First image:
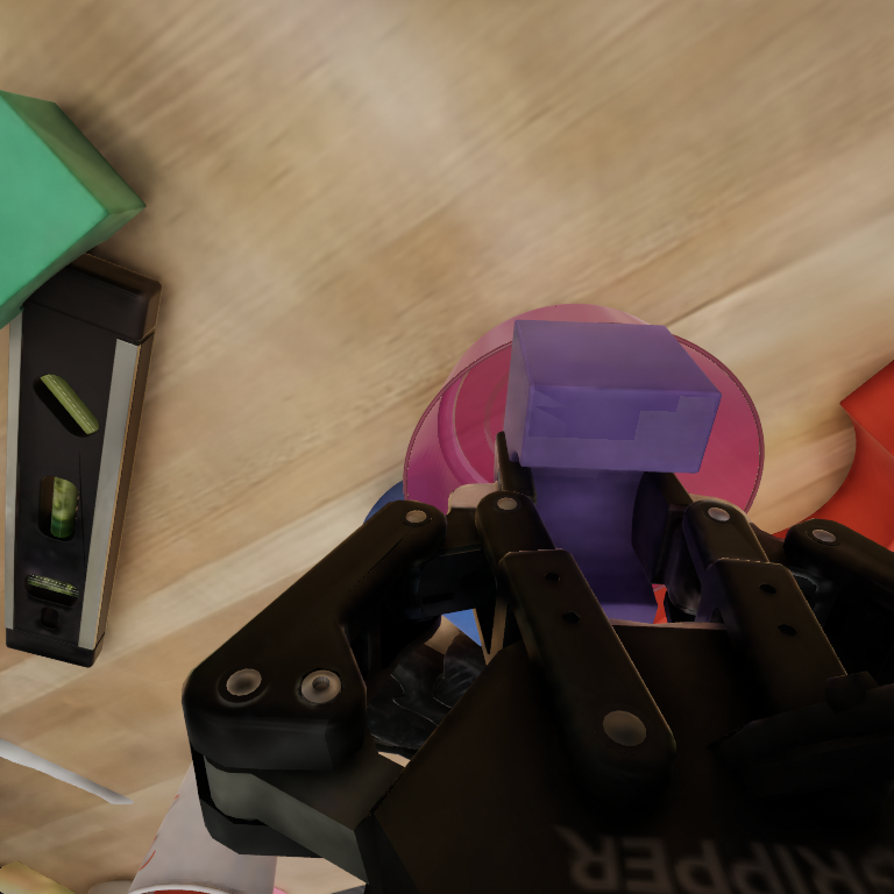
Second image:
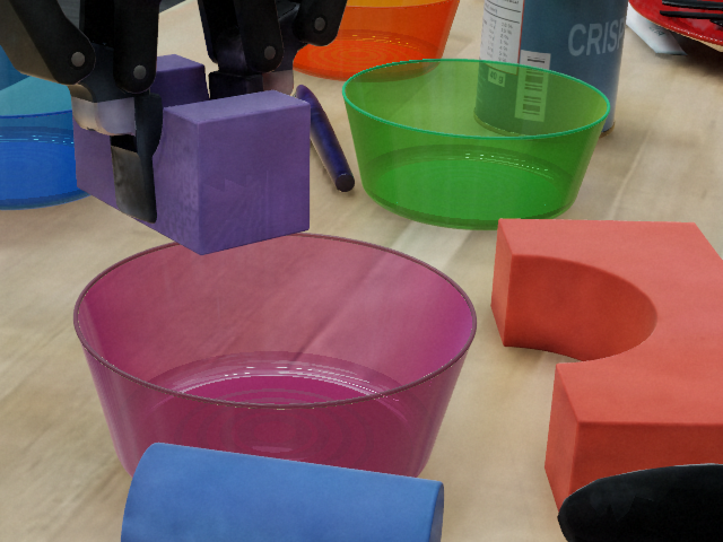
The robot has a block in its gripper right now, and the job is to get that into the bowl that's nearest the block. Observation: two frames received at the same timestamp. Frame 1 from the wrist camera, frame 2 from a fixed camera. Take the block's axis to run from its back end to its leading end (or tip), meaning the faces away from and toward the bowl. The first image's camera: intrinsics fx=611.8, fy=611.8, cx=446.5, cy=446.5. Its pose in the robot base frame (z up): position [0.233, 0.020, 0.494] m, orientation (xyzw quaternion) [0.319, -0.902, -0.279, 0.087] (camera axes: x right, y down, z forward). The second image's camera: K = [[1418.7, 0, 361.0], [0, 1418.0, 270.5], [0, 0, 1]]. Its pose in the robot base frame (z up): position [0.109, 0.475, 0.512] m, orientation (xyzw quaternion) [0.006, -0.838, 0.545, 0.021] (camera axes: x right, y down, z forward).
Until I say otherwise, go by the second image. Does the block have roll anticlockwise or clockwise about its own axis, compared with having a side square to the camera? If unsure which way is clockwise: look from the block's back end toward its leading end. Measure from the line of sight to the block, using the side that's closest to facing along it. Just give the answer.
Anticlockwise
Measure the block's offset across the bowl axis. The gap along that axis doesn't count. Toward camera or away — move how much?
20 mm toward the camera.
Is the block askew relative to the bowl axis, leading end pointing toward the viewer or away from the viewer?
Toward
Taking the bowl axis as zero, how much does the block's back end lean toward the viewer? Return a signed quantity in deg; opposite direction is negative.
-3
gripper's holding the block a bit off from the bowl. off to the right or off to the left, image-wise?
to the left
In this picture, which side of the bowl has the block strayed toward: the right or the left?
It has strayed toward the left.
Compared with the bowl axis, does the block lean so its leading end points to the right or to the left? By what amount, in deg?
Right, 1°
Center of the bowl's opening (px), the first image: [579, 489]
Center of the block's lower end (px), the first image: [568, 451]
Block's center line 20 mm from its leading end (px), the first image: [580, 493]
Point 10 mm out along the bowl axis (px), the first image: [584, 508]
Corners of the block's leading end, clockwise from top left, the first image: [514, 317], [665, 324], [611, 557], [490, 552]
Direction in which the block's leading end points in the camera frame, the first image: [0.01, -0.52, 0.86]
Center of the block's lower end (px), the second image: [188, 208]
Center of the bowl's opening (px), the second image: [277, 307]
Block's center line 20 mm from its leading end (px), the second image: [186, 145]
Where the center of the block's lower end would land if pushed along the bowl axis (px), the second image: [189, 279]
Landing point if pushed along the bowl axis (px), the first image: [557, 408]
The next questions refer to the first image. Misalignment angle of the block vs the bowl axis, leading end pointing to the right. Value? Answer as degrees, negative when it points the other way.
-1
